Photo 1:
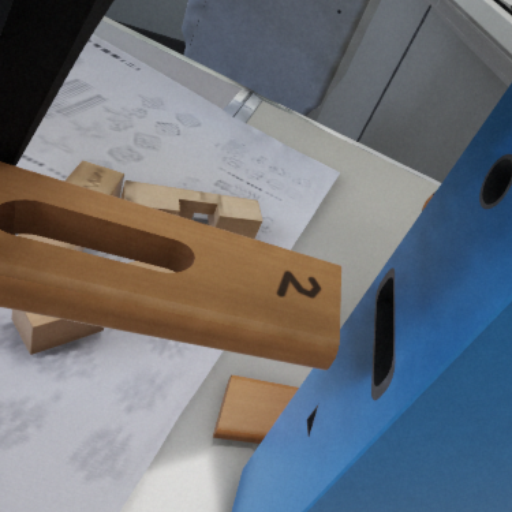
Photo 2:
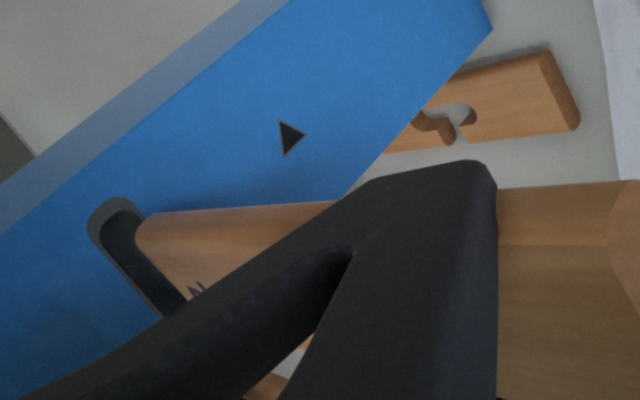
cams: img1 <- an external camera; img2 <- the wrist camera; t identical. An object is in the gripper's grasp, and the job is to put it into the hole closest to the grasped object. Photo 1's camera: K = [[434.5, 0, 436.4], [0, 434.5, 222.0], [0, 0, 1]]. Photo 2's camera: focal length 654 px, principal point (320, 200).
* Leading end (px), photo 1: (333, 313)
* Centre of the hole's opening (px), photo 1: (384, 327)
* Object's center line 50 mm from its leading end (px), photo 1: (72, 246)
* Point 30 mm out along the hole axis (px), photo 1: (255, 286)
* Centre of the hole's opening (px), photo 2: (153, 269)
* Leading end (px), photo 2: (191, 272)
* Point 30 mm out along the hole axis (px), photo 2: (228, 285)
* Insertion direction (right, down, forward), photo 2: [-0.63, -0.01, 0.78]
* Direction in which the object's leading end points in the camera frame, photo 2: [-0.60, 0.04, 0.80]
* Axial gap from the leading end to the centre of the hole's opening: 12 mm
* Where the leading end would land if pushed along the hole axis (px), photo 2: (163, 267)
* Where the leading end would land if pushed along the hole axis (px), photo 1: (380, 327)
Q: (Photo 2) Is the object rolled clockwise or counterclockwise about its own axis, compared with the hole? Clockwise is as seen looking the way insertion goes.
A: Counterclockwise
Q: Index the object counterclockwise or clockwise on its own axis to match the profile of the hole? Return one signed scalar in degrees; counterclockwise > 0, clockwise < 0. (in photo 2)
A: -2.2
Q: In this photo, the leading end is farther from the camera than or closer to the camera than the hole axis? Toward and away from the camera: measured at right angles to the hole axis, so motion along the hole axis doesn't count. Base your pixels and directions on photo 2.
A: Farther
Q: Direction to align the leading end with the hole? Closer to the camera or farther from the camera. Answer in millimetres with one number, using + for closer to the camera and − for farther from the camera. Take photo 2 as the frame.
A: 2
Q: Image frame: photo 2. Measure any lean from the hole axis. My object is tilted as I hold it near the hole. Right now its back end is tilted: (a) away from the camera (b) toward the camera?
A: b
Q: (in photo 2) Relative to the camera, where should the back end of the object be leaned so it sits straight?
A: Away from the camera
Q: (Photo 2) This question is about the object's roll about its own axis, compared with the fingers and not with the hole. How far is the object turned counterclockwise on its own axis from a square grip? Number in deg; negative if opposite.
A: 1.4
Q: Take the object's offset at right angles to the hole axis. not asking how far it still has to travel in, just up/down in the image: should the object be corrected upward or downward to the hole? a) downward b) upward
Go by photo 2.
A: a
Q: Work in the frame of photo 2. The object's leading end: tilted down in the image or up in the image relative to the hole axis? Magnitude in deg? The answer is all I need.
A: Down, 2.3°
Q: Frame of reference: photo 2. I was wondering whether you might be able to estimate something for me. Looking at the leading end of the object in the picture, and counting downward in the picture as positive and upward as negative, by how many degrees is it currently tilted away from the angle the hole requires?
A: +2.3°
